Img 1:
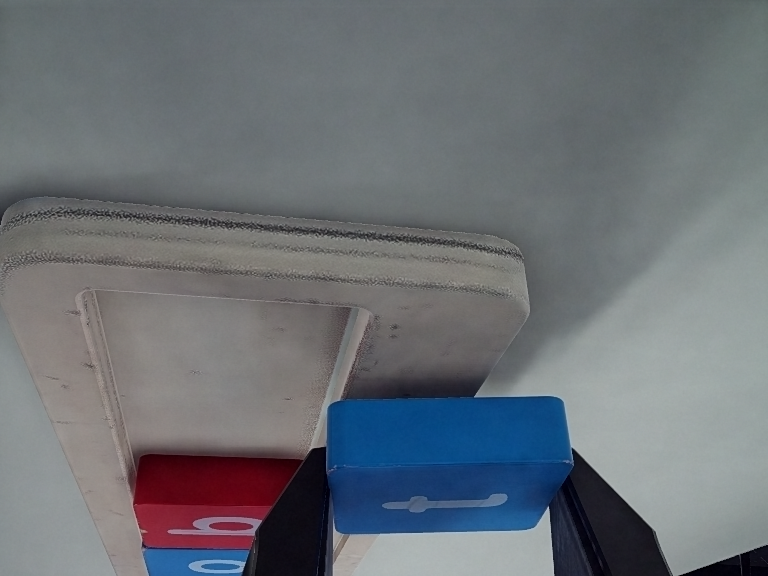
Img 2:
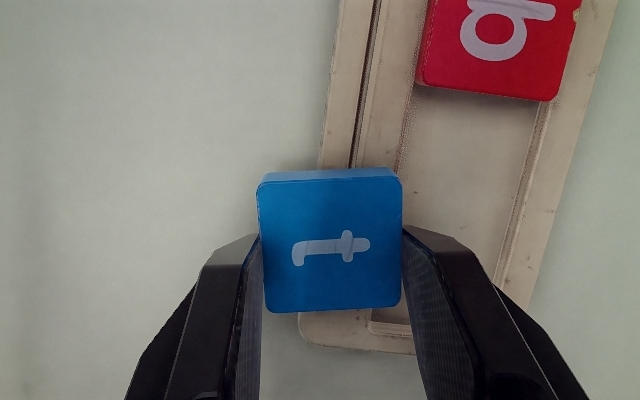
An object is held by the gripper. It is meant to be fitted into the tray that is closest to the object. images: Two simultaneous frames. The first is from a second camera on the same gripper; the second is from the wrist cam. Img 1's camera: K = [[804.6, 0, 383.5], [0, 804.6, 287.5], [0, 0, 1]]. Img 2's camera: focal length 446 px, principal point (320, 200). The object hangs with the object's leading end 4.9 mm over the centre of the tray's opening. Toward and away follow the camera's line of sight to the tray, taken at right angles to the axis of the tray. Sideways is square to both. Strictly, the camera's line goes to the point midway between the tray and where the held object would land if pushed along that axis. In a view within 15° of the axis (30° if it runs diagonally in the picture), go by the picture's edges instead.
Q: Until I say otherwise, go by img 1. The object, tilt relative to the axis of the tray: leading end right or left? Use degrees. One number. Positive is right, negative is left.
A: 0
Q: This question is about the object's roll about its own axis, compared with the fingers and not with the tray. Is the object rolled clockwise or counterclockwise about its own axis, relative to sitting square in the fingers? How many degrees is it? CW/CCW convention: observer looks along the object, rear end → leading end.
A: counterclockwise, 1°
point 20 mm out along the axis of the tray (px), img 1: (213, 549)
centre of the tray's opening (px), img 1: (224, 413)
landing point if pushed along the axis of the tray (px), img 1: (436, 410)
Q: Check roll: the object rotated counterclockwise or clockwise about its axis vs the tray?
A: counterclockwise
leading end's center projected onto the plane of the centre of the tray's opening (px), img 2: (328, 226)
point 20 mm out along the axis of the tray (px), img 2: (482, 254)
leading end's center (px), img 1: (438, 441)
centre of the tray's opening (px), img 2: (453, 223)
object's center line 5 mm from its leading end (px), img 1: (440, 473)
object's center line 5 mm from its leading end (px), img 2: (330, 240)
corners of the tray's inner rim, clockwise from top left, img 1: (76, 289), (372, 309), (311, 486), (127, 481)
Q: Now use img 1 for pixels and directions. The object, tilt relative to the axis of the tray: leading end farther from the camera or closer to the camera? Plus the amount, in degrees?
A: 0°
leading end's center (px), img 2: (329, 233)
